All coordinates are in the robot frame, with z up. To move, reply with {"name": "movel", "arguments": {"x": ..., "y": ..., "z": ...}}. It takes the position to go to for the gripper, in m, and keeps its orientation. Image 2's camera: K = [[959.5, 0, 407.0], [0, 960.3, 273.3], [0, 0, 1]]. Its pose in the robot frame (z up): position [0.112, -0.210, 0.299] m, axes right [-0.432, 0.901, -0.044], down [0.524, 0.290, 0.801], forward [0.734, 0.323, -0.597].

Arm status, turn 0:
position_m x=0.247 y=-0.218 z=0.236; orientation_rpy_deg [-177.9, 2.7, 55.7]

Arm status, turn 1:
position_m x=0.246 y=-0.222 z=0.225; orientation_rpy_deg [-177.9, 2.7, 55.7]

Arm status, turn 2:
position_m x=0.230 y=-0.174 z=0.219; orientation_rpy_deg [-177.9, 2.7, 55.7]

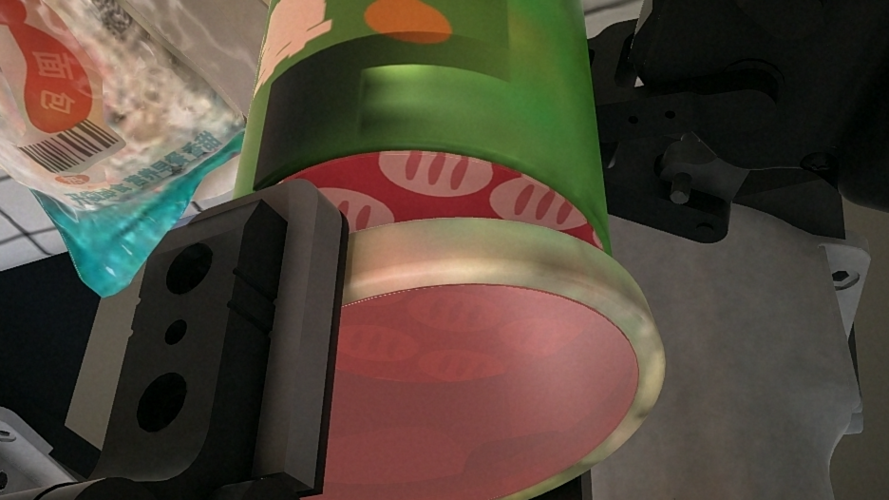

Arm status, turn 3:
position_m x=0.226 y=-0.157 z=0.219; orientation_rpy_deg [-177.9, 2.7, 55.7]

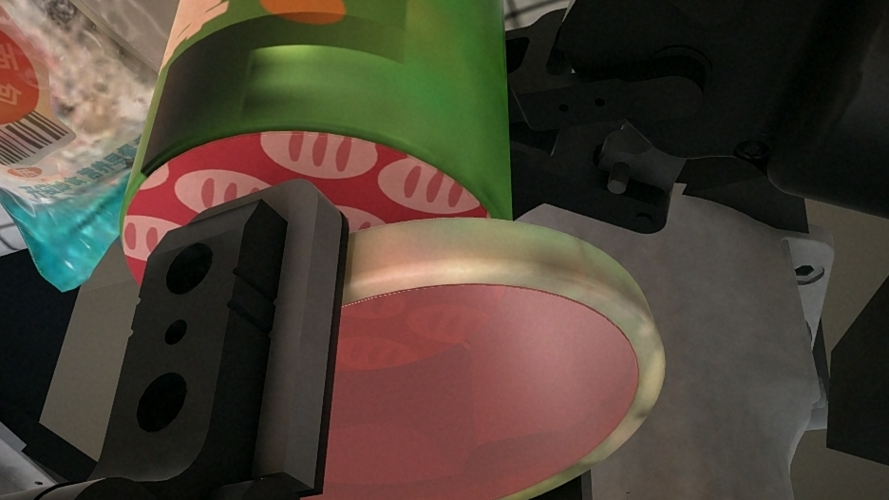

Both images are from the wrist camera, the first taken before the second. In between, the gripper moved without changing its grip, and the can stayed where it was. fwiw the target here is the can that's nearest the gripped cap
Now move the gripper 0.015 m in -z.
{"name": "movel", "arguments": {"x": 0.226, "y": -0.157, "z": 0.204}}

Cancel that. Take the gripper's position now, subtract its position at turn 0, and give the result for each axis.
x=-0.021 y=0.061 z=-0.017

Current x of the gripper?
0.226 m
